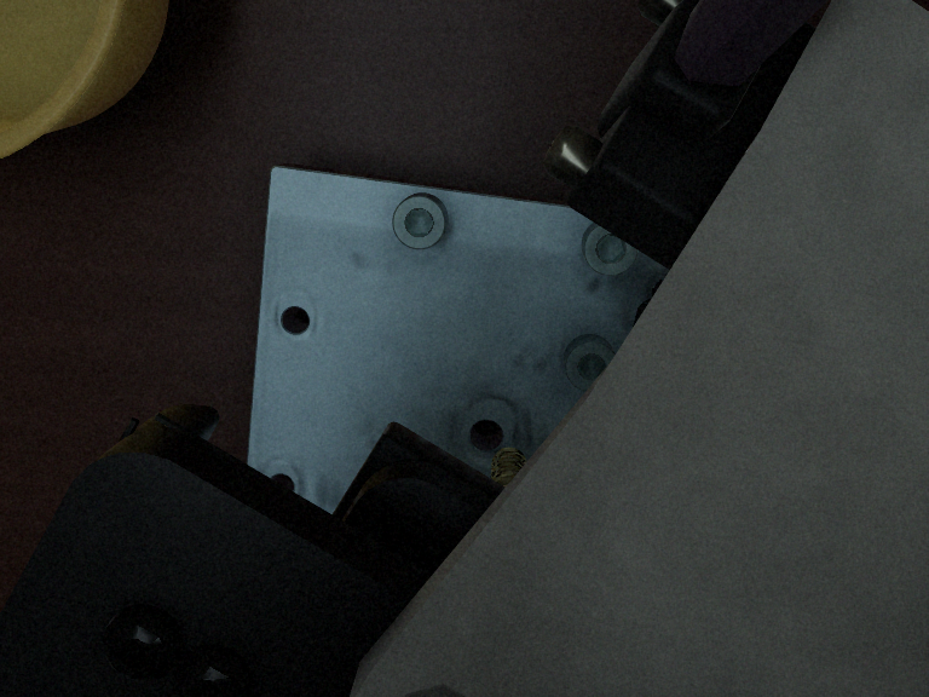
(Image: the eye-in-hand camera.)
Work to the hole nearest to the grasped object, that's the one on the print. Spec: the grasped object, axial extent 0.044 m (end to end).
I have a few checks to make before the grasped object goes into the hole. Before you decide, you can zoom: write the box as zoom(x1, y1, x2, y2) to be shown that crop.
zoom(430, 340, 600, 510)
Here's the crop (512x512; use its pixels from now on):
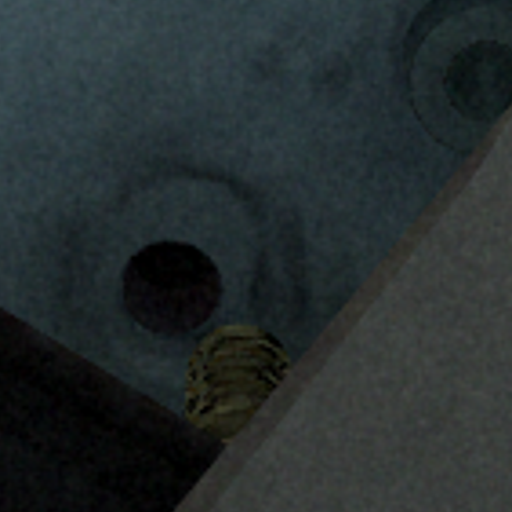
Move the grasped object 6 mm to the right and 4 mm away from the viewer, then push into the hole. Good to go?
No. That move goes the wrong way. Shift the grasped object 6 mm to the left and 4 mm away from the viewer. Then guide it straight in.
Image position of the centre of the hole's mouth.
[170, 290]
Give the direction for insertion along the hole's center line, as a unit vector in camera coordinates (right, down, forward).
[0.05, -0.23, 0.97]
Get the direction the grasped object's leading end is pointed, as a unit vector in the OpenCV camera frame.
[0.06, -0.23, 0.97]
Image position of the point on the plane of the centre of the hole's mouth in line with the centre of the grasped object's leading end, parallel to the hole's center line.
[245, 243]
